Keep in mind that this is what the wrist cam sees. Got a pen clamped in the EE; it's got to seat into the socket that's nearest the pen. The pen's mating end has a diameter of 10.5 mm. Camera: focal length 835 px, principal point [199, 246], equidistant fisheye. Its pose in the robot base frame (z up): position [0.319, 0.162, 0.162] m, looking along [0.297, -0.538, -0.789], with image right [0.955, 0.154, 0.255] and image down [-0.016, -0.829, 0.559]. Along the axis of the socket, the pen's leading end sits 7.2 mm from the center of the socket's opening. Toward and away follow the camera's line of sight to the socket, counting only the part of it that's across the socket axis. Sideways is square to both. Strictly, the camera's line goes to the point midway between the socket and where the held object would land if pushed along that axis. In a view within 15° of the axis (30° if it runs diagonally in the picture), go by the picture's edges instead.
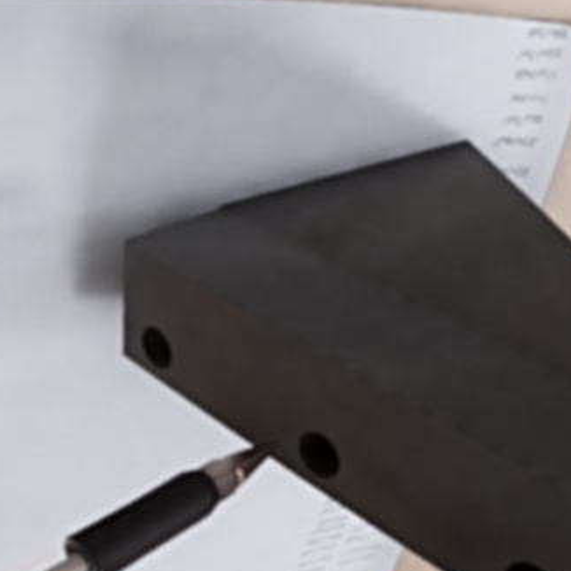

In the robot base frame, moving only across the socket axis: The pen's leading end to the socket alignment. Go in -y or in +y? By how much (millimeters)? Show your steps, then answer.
Move down in the image ≈ 7.3 mm, along [0.41, -0.45, 0.79]
Move away from the camera ≈ -0.3 mm, along [-0.21, -0.89, -0.40]
y: 7.3 × -0.45 + -0.3 × -0.89 = -3.0 mm
Answer: 3.0 mm -y
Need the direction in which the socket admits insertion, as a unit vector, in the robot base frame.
[0.89, -0.01, -0.46]
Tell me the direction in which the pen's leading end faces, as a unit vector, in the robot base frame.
[0.88, 0.00, -0.48]
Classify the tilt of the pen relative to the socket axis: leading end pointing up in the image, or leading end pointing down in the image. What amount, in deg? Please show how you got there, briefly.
Leading end at [278, 441]
50 mm back along its center line: [94, 555]
If it were straight, that would be at [90, 551]
The difference has a component of 5.3 px down in the image
At about 5.49 px/mm, that's 5.3 / 5.49 = 1.0 mm
Its tail end leans asin(1.0 / 50) = 1° that way, so its leading end points up in the image
Answer: 1° up
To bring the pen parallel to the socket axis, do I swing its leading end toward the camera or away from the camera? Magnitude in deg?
0°
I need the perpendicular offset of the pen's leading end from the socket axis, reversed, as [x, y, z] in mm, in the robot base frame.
[3.1, -3.0, 5.9]
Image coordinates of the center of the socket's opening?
[319, 455]
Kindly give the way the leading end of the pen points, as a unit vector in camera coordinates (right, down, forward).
[0.72, -0.28, 0.64]
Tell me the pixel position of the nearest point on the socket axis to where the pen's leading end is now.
[297, 469]
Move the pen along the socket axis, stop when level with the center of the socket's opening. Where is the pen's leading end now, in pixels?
[300, 428]
